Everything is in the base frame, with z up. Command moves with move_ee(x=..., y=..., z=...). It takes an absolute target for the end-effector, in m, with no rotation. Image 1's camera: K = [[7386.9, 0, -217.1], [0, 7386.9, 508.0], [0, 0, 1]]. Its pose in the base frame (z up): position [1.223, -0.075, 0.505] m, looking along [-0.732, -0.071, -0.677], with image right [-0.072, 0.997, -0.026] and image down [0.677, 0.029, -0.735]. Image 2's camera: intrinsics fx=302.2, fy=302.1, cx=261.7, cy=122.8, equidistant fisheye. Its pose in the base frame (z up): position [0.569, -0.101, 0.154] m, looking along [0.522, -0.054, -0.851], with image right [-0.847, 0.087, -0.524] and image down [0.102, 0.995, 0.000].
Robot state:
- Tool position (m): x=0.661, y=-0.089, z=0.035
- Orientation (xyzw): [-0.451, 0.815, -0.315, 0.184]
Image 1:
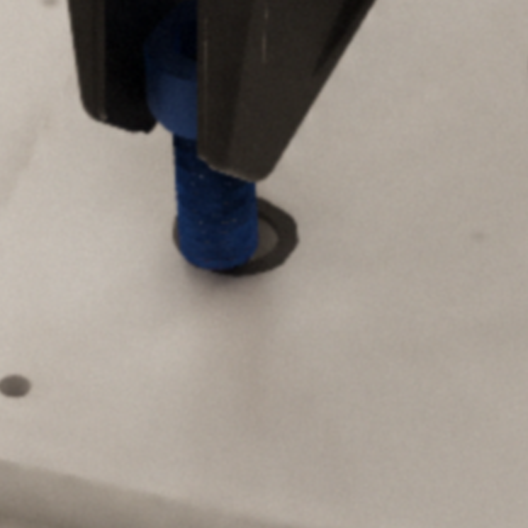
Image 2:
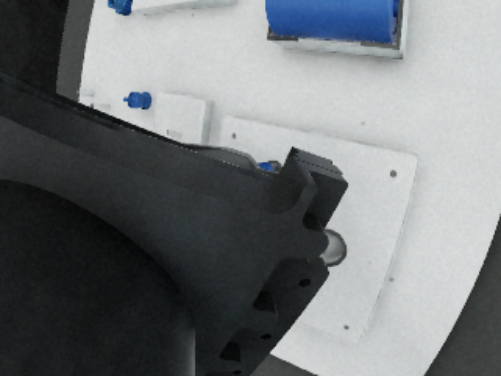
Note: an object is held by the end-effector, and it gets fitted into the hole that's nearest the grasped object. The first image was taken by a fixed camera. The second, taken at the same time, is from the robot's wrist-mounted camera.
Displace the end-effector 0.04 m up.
move_ee(x=0.661, y=-0.089, z=0.075)
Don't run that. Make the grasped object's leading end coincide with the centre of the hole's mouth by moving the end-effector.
move_ee(x=0.658, y=-0.087, z=0.034)
